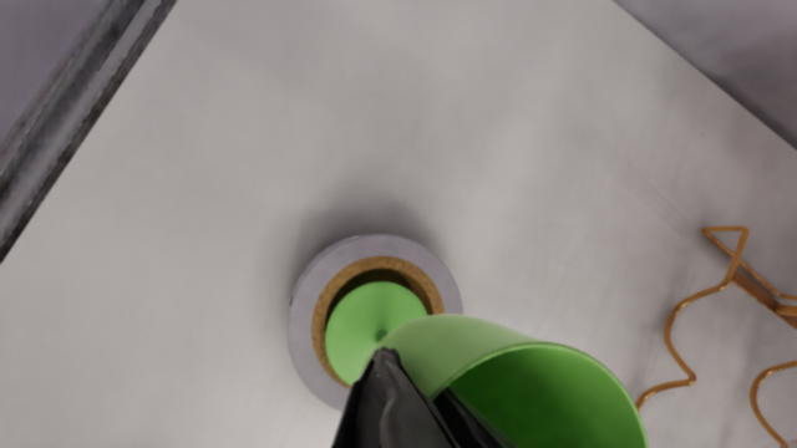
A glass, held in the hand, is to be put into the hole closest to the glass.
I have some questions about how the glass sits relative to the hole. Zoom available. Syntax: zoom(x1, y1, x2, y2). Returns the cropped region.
zoom(270, 198, 520, 448)
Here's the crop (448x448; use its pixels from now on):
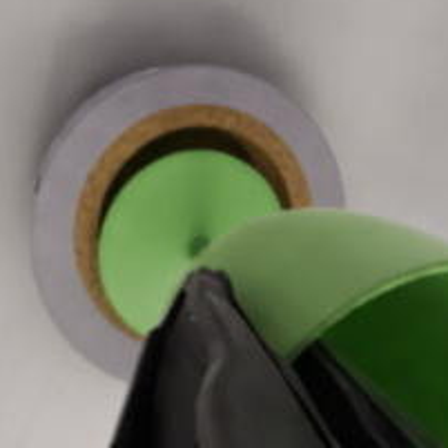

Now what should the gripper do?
Shift the glass 2.3 mm to the right and 6.8 mm toward the top of the picture. Then slide it straight in.

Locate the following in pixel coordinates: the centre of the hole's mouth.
(199, 226)

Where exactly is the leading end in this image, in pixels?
(195, 246)

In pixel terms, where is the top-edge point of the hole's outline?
(199, 126)

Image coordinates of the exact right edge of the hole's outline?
(292, 220)

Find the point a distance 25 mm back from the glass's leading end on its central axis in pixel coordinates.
(212, 264)

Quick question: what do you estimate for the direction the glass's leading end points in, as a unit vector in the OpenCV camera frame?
[-0.29, 0.04, 0.96]

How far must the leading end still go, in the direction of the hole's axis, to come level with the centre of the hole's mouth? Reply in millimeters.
Hard to tell from this far: roughly 0 to 15 mm. A closer look would settle it.

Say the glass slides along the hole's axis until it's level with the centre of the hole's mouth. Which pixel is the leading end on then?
(193, 243)
